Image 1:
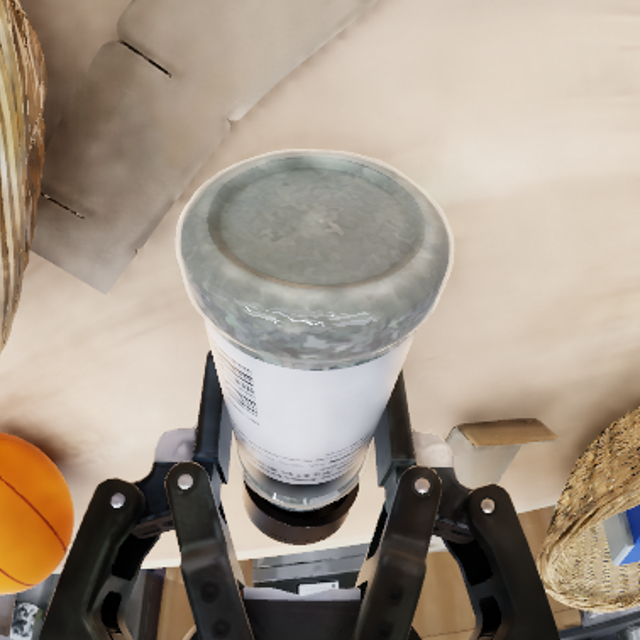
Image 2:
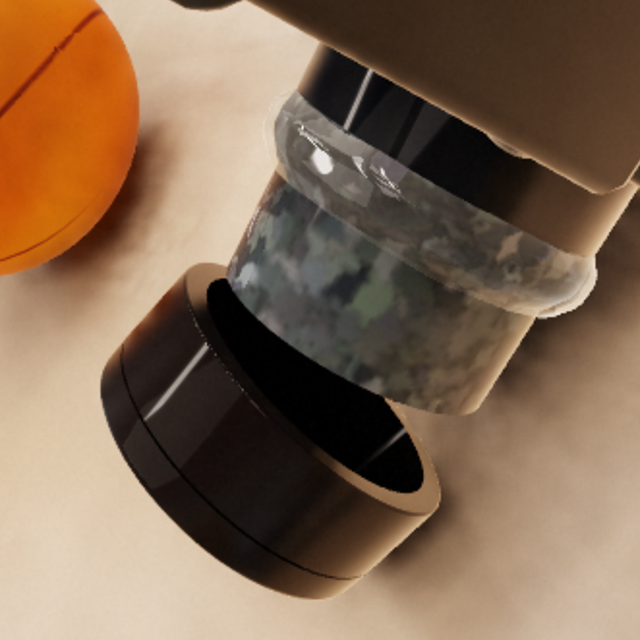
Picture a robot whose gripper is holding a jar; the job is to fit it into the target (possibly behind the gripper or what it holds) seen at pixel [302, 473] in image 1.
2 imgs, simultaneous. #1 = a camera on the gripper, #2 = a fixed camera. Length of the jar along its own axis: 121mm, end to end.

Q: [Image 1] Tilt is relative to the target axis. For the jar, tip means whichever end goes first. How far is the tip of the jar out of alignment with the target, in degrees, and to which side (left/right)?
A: 3 degrees, right

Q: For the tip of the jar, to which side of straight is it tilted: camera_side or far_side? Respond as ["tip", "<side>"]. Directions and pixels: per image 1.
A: ["tip", "far_side"]

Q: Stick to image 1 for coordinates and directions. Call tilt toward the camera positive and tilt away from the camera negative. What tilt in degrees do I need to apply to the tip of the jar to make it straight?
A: +15°

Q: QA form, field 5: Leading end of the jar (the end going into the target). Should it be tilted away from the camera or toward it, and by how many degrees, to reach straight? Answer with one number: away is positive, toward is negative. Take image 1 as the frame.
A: -15°

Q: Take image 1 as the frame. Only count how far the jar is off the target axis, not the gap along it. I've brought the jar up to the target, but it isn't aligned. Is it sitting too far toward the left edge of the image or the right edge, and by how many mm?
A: The left edge, 1.9 mm
